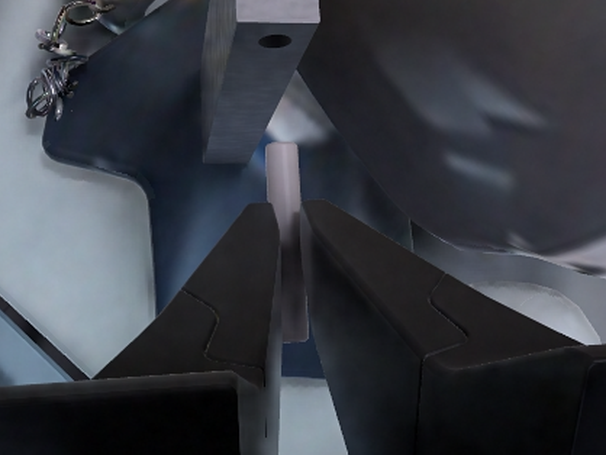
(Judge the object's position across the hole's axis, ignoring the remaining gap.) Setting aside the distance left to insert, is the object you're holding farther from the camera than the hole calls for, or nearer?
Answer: Nearer
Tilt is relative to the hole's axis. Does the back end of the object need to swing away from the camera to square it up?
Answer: No
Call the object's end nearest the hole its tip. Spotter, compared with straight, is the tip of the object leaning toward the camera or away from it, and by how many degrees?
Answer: Toward the camera, 4°
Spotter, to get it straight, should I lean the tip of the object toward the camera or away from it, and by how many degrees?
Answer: Away from the camera, 4°
